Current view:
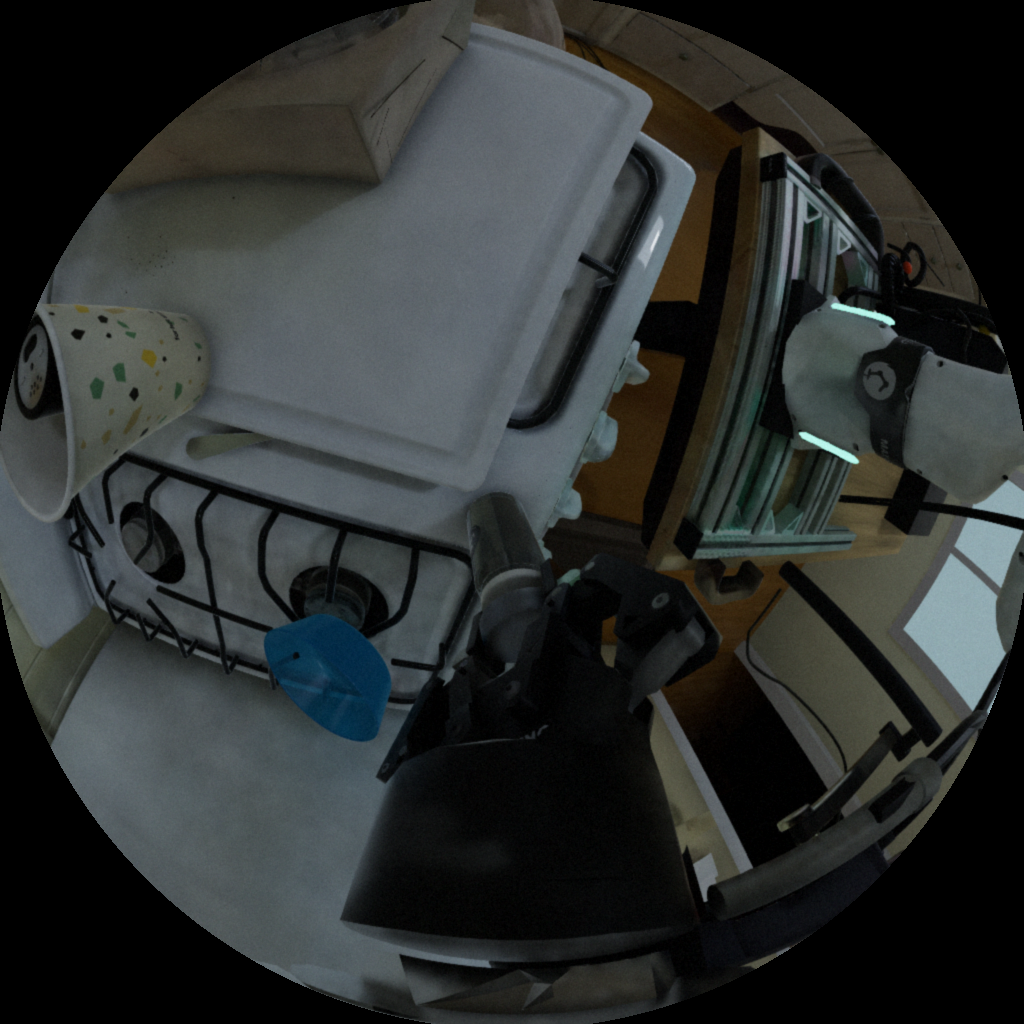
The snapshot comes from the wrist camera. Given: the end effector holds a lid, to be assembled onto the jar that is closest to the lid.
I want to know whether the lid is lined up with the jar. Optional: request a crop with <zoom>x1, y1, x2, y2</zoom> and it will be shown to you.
<zoom>440, 540, 590, 690</zoom>
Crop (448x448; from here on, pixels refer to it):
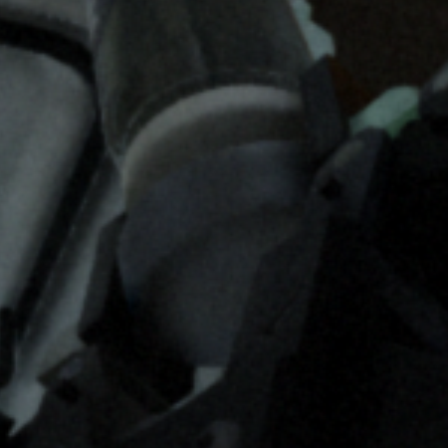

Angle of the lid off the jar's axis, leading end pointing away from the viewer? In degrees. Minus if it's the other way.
-5

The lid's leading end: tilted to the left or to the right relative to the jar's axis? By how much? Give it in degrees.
Left, 3 degrees

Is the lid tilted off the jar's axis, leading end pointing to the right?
No
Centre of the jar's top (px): (236, 191)
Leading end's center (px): (243, 230)
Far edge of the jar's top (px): (255, 261)
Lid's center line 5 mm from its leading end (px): (251, 252)
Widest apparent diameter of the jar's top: 222 px
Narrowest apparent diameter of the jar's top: 156 px
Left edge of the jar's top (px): (127, 219)
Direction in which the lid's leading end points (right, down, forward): [-0.25, -0.53, 0.81]
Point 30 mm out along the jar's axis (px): (272, 320)
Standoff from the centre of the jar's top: 9.5 mm
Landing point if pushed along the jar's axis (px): (233, 192)
